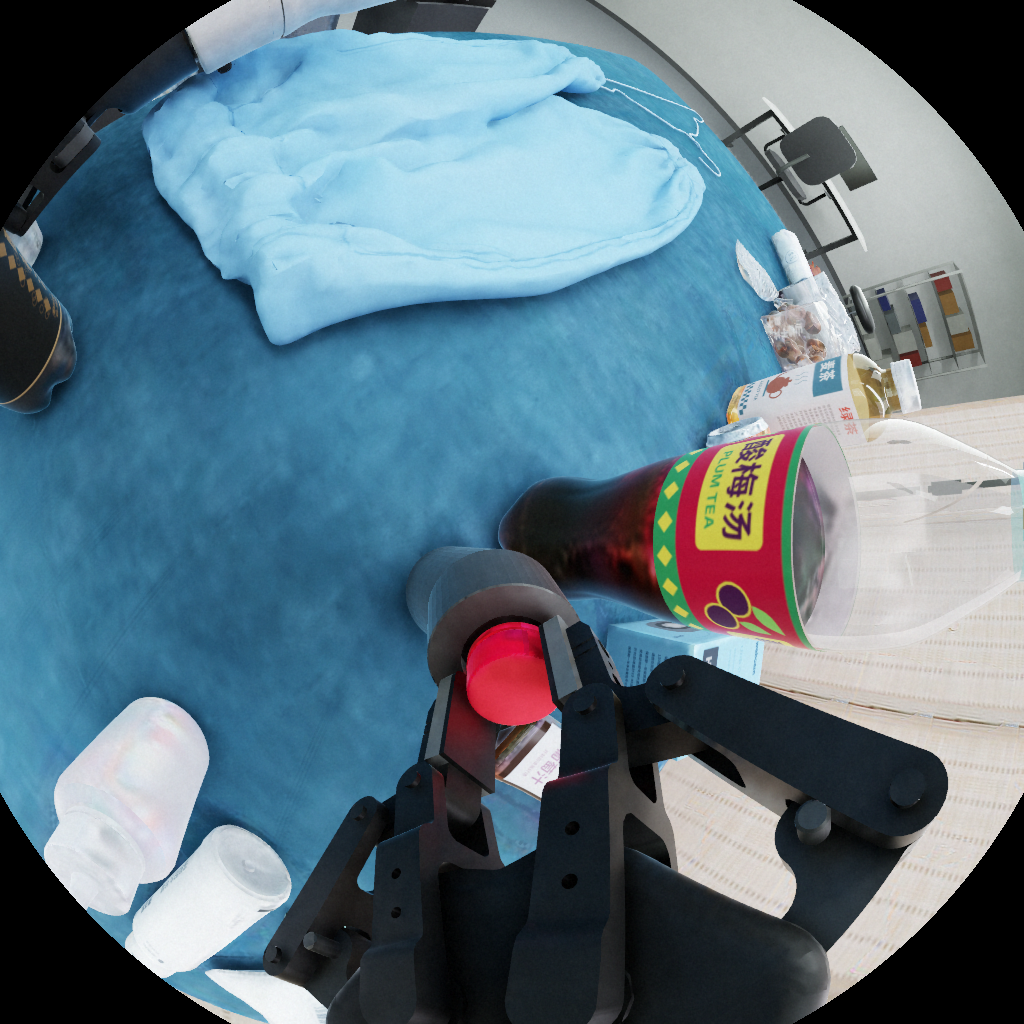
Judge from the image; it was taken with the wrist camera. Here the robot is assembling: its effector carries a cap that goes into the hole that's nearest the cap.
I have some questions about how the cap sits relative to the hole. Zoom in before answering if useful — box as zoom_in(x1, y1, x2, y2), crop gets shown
zoom_in(450, 550, 640, 740)
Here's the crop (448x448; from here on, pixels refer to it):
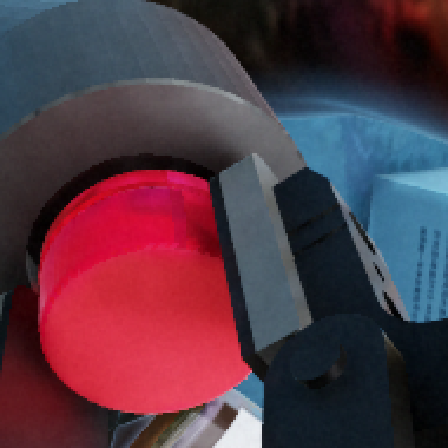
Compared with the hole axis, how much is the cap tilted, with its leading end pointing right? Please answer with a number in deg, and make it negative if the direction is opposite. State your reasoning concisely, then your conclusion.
Leading end at (152, 262)
10 mm back along its center line: (156, 307)
If it were straight, that would be at (166, 304)
The difference has a component of 10.2 px left
At about 7.61 px/mm, that's 10.2 / 7.61 = 1.3 mm
Its tail end leans asin(1.3 / 10) = 7° that way, so its leading end points right
=> 7
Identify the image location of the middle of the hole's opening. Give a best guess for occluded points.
(137, 251)
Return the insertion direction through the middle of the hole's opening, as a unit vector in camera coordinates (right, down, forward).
[-0.18, -0.24, 0.95]
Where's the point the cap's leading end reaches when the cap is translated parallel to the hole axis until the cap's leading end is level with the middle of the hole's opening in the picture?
(148, 249)
